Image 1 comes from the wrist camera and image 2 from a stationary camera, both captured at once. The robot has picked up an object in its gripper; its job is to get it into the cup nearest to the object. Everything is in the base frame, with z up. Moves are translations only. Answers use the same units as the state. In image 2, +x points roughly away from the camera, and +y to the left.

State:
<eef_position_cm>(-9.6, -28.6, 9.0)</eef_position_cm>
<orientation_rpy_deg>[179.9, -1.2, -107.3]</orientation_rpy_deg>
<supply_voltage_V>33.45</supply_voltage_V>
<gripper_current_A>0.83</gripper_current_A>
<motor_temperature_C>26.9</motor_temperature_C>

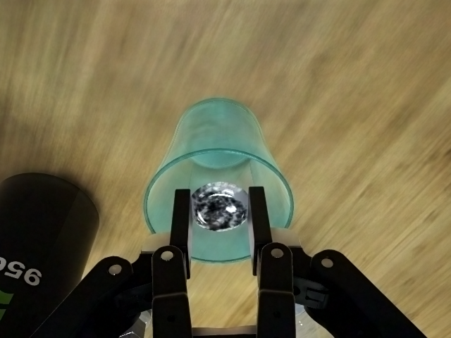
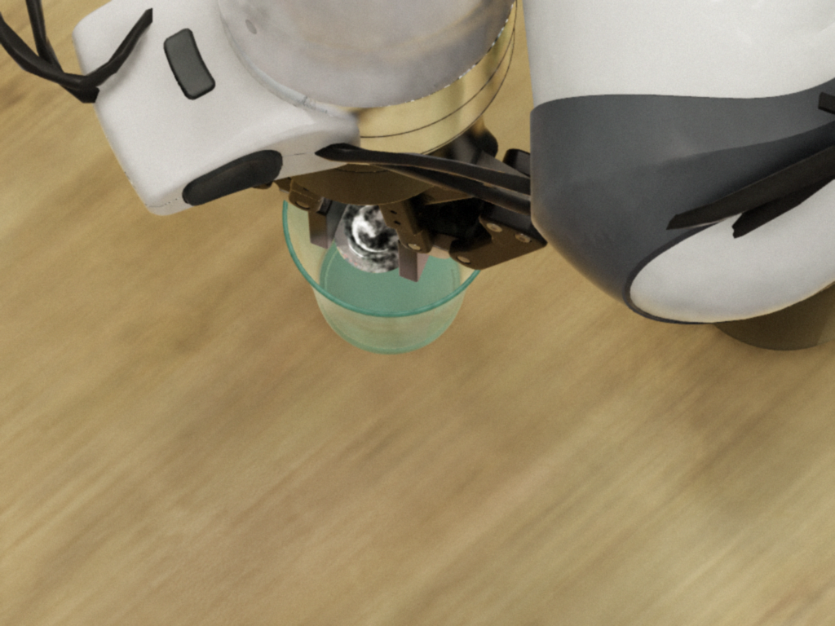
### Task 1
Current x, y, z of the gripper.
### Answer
(-9.6, -28.6, 9.0)

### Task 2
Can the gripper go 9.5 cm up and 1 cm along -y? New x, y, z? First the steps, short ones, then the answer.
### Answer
Now at (-9.6, -28.6, 9.0)
Move by (0.0, -1.0, 9.5)
x: -9.6 + 0.0 = -9.6
y: -28.6 - 1.0 = -29.6
z: 9.0 + 9.5 = 18.5
Answer: (-9.6, -29.6, 18.5)

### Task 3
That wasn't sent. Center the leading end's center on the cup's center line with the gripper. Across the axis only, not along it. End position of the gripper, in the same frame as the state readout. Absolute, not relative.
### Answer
(-8.6, -29.0, 9.0)
